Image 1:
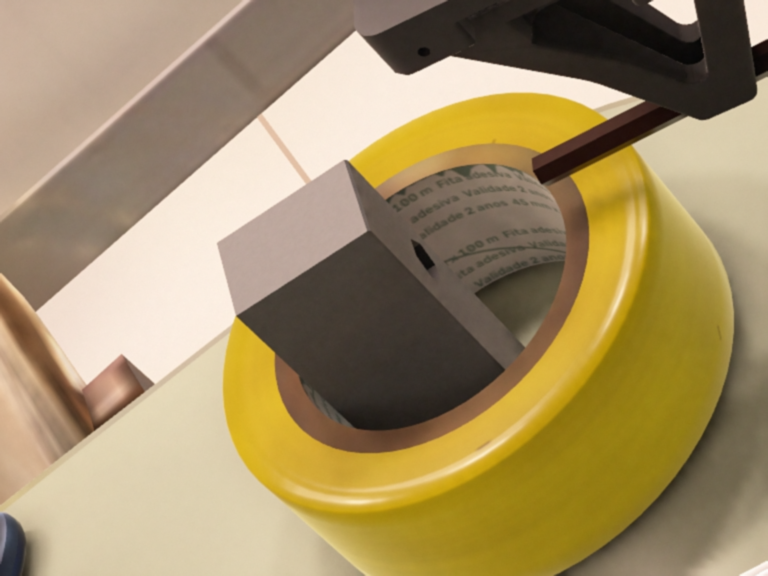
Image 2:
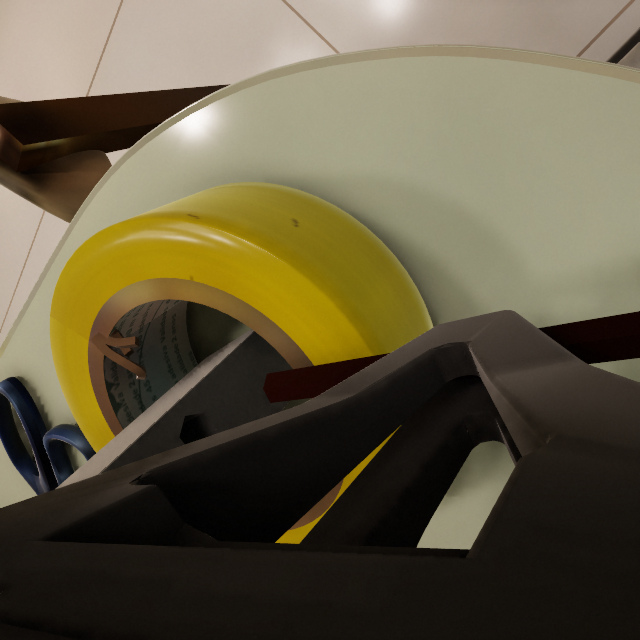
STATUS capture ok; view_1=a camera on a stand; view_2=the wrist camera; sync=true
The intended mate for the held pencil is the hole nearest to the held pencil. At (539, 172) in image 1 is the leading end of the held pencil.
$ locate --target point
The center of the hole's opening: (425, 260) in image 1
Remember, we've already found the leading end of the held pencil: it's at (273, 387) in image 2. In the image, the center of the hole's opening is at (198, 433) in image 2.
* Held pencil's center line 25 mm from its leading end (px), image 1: (631, 126)
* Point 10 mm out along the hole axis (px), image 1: (461, 237)
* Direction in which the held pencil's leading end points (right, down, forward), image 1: [-0.80, 0.40, 0.45]
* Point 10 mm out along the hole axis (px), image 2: (221, 421)
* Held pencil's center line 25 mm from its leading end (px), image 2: (367, 374)
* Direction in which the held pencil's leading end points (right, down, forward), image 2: [-0.80, 0.18, 0.57]
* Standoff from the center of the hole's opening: 33.5 mm
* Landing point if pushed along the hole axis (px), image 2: (189, 431)
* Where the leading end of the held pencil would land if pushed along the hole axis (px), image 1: (419, 249)
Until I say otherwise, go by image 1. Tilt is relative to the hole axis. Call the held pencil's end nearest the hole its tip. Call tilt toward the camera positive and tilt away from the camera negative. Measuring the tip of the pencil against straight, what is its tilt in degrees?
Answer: -13°
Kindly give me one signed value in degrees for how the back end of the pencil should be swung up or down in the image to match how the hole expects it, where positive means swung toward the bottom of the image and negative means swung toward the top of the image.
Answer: -5°
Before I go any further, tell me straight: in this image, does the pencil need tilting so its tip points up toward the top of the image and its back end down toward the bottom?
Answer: No
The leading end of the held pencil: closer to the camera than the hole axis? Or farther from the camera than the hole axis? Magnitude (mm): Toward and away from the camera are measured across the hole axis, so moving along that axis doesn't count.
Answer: 0.5 mm farther
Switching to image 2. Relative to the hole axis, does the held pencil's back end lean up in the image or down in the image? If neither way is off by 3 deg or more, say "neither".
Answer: Down
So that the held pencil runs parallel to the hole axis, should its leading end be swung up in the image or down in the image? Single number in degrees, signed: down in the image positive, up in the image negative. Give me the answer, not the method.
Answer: 14
